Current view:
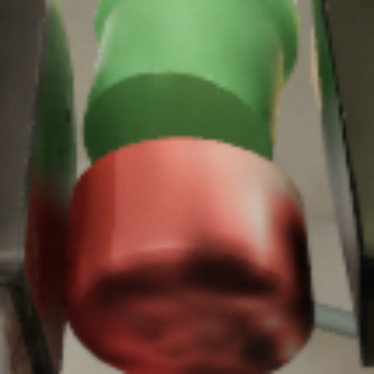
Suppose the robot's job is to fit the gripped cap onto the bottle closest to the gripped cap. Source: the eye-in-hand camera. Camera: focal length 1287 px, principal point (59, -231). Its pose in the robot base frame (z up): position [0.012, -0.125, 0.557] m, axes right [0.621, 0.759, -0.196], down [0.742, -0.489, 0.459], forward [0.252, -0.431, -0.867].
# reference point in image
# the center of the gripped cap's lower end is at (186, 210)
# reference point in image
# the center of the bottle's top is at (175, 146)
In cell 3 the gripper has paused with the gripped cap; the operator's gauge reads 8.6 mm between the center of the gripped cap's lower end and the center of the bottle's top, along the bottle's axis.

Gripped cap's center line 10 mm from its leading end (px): (186, 299)
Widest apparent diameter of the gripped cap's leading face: 234 px
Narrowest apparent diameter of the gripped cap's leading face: 139 px
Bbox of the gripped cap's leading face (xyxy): [71, 136, 305, 276]
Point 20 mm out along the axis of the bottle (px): (151, 293)
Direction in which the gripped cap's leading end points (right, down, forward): [0.09, -0.60, 0.80]
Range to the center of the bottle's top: 14.9 cm
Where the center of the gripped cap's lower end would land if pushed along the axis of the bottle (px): (195, 152)

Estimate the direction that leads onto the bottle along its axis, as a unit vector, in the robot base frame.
[0.00, 0.00, -1.00]

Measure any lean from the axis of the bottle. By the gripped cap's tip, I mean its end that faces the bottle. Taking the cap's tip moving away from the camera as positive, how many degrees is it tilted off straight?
-9°

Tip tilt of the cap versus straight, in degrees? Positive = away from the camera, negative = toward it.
-9°

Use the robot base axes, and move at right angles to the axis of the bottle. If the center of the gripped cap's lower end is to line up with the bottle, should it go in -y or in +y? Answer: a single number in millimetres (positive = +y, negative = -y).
-1.5

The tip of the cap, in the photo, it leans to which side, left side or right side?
left

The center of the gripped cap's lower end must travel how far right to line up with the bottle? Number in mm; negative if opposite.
-2.2

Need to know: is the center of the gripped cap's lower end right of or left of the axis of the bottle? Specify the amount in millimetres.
Right, 2.2 mm

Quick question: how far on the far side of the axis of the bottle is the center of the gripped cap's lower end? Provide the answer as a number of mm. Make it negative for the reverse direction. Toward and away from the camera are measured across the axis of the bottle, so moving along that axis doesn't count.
0.2

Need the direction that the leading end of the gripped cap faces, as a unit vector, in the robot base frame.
[-0.19, 0.01, -0.98]
